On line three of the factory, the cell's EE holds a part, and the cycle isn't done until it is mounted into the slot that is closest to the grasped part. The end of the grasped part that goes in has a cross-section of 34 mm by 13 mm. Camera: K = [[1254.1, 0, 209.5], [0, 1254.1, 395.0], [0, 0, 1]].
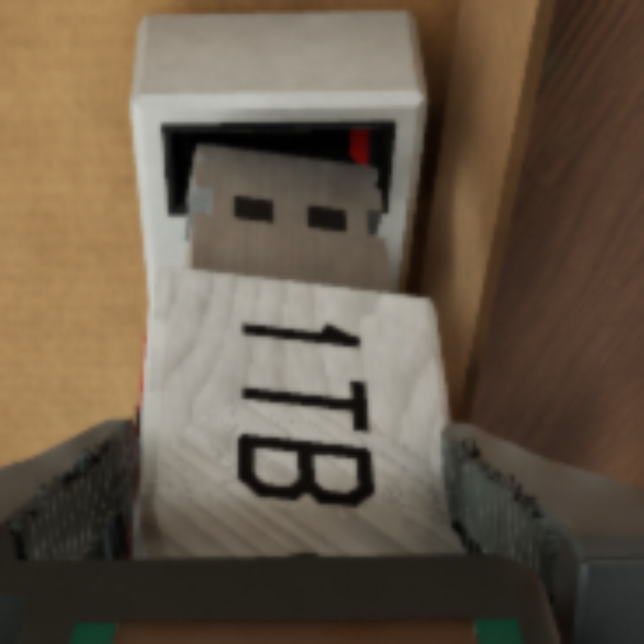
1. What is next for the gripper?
Turn the part 10° counterclockwise, as seen from its back end. Then push it straight in.
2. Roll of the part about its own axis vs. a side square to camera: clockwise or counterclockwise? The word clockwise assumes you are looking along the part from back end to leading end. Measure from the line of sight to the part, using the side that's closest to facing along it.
Clockwise
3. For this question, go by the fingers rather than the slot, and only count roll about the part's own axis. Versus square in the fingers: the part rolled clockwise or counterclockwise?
Clockwise
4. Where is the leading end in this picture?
(281, 177)
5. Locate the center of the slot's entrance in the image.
(277, 169)
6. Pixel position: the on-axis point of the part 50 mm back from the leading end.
(286, 374)
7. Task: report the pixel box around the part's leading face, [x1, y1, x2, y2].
[188, 138, 376, 213]
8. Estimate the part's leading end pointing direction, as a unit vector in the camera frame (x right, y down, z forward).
[0.02, -0.75, 0.66]
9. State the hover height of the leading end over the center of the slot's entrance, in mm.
2 mm
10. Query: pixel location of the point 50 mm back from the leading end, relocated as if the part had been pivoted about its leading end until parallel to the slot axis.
(286, 374)
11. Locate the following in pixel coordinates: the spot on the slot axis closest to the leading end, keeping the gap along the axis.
(278, 177)
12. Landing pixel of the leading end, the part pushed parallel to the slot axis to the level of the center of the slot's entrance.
(281, 170)
